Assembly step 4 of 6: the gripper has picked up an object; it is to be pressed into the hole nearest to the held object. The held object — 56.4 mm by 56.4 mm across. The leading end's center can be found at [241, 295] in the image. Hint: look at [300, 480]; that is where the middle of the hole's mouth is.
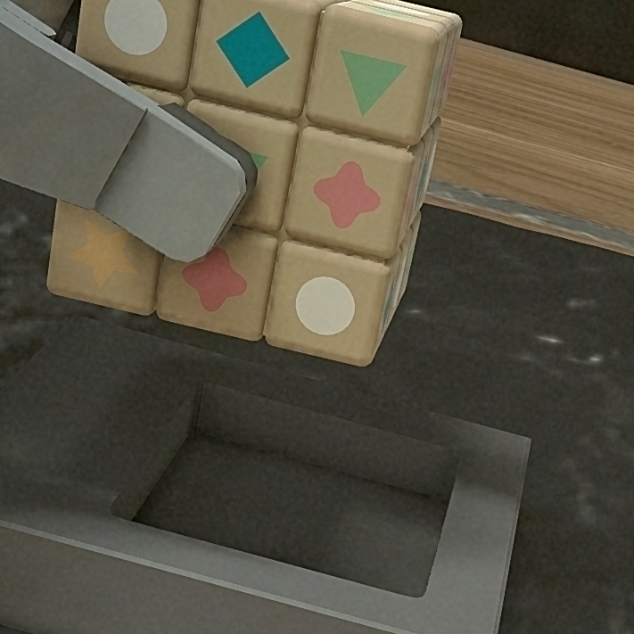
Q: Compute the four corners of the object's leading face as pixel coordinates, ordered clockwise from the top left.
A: [43, 295], [138, 233], [403, 295], [368, 372]
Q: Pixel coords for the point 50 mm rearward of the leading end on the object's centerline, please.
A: [289, 21]
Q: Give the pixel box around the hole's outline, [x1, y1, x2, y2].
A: [105, 379, 463, 600]
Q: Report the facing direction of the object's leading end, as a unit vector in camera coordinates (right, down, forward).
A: [-0.22, 0.91, 0.34]
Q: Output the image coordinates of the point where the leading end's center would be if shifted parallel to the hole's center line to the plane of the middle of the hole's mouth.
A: [213, 455]
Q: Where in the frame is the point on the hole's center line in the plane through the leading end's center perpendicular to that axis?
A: [334, 321]
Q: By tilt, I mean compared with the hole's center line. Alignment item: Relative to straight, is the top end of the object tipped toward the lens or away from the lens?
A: The top end is tipped 8° away from the lens.
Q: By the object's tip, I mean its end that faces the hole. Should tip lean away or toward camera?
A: away
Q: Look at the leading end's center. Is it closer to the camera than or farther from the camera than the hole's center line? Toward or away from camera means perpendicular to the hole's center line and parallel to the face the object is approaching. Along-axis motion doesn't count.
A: Farther
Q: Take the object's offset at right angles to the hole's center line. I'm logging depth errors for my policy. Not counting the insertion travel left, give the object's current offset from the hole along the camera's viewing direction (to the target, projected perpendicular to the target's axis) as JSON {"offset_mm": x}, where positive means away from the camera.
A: {"offset_mm": 3}
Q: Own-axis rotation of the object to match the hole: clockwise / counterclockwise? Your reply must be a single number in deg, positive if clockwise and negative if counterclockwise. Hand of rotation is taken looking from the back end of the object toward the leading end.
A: 1
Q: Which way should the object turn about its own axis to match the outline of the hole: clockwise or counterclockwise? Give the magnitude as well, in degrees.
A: Clockwise, 1°
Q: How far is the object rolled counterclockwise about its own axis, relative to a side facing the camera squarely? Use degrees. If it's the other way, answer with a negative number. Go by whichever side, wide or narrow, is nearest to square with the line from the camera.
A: -10
